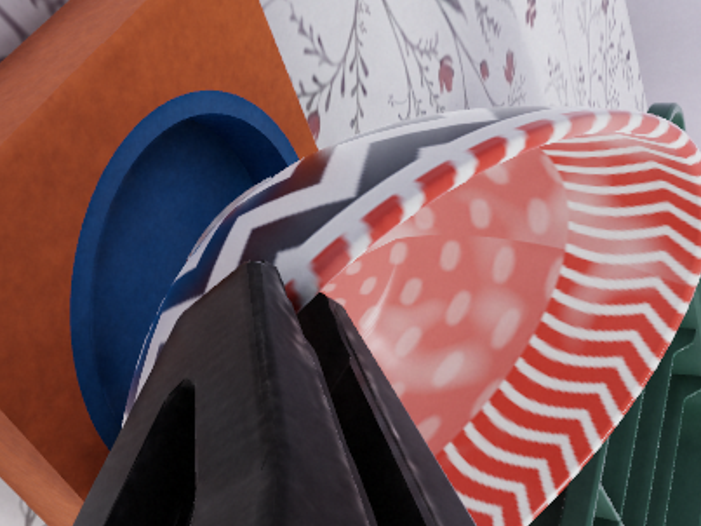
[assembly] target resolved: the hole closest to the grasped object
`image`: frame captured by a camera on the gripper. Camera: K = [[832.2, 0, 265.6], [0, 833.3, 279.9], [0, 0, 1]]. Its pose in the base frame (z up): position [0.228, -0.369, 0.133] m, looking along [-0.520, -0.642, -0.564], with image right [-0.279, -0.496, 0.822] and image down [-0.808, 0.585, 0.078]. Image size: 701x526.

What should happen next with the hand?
Swing the grasped object's tail end 31° up in the image and 13° away from the camera, pivoting on its leading end. Move the grasped object 5.7 mm down in the image and 1.4 mm toward the camera. Then push it straight in.

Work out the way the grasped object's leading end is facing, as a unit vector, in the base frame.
[0.27, -0.47, -0.84]

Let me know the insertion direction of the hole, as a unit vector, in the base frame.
[0.00, 0.00, -1.00]

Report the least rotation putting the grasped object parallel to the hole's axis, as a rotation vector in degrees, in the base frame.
[28, 17, 0]

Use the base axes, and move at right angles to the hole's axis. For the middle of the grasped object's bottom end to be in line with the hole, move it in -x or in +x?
-x

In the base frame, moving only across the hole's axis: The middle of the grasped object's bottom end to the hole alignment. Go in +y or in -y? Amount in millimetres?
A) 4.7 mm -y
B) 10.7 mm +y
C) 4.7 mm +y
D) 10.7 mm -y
C

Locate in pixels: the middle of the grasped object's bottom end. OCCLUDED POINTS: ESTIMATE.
(280, 270)

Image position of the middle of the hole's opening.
(220, 292)

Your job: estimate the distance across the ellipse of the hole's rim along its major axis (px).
356

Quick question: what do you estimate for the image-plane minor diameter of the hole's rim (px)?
219

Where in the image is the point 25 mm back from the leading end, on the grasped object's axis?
(353, 345)

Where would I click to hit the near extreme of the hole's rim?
(91, 282)

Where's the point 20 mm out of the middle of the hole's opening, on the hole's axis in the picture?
(299, 301)

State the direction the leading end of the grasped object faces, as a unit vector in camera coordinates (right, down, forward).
[-0.53, -0.56, 0.63]

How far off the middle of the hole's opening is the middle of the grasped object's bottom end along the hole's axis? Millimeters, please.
13.8 mm

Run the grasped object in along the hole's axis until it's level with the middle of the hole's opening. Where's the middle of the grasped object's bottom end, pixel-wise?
(226, 266)

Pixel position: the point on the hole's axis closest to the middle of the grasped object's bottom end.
(273, 298)

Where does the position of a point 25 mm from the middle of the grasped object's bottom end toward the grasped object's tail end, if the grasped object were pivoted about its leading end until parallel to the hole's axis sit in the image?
(391, 280)
